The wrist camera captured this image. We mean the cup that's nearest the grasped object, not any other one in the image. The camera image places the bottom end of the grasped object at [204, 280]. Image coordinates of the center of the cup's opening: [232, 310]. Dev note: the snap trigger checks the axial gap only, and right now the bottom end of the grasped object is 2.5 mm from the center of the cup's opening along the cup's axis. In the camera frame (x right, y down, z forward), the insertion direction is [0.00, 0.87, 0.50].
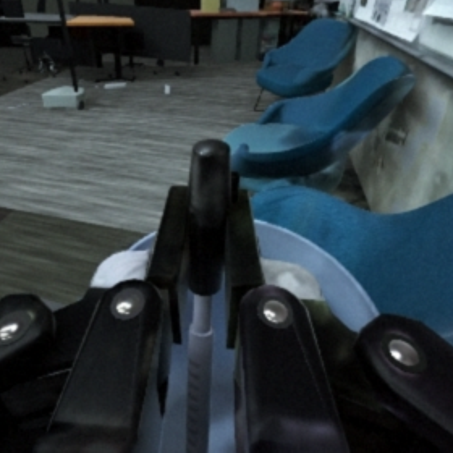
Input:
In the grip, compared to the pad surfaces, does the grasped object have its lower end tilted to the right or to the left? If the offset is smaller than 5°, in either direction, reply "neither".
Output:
neither

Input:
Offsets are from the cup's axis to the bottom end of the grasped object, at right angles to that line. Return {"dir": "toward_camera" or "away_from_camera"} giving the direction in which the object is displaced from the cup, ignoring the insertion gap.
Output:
{"dir": "away_from_camera"}

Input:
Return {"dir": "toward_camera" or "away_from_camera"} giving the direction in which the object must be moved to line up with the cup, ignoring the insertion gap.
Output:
{"dir": "toward_camera"}

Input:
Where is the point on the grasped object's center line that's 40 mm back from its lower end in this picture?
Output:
[209, 178]

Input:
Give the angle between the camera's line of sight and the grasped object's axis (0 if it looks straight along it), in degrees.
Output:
40°

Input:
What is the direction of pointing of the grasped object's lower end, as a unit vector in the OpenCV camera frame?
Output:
[-0.02, 0.87, 0.49]

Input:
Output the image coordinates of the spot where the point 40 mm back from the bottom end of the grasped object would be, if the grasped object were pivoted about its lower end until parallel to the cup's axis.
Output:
[207, 178]
